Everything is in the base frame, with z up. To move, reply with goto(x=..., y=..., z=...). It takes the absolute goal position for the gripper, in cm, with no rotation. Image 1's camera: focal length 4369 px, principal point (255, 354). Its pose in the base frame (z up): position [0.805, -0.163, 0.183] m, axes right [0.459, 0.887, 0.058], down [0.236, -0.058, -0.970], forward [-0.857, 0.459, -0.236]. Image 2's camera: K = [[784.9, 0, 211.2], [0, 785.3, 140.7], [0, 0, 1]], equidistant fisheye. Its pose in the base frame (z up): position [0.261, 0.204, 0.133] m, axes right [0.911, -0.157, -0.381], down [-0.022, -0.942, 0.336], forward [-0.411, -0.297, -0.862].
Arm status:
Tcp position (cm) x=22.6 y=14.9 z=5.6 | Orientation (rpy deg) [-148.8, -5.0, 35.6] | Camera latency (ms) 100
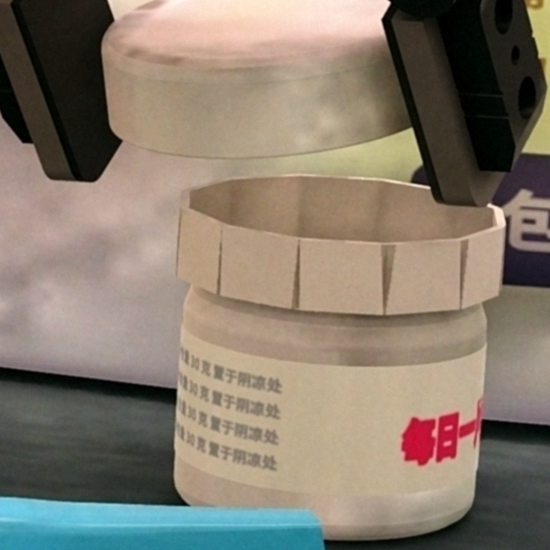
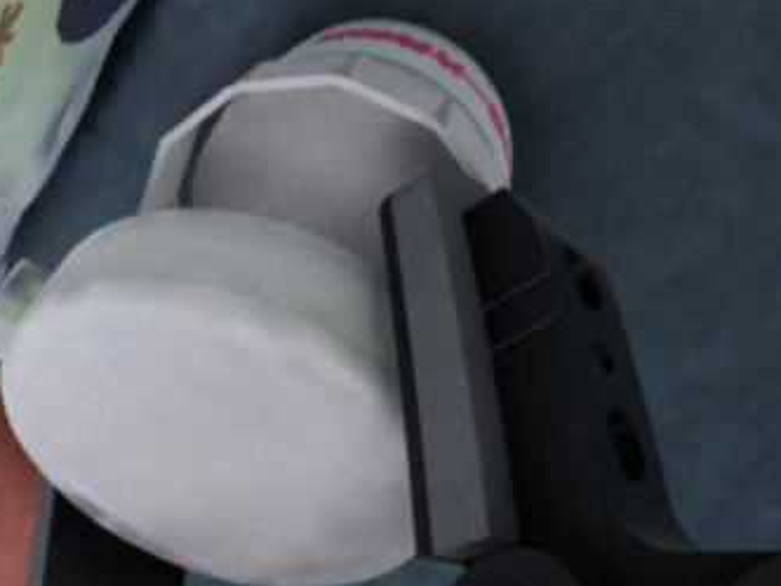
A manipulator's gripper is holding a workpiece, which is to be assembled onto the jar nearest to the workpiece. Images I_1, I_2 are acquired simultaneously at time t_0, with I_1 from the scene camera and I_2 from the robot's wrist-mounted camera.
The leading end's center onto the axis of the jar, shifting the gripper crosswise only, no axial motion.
goto(x=23.1, y=15.8, z=5.6)

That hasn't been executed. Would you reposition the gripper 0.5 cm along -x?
goto(x=22.1, y=14.9, z=5.6)

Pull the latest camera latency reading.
100 ms
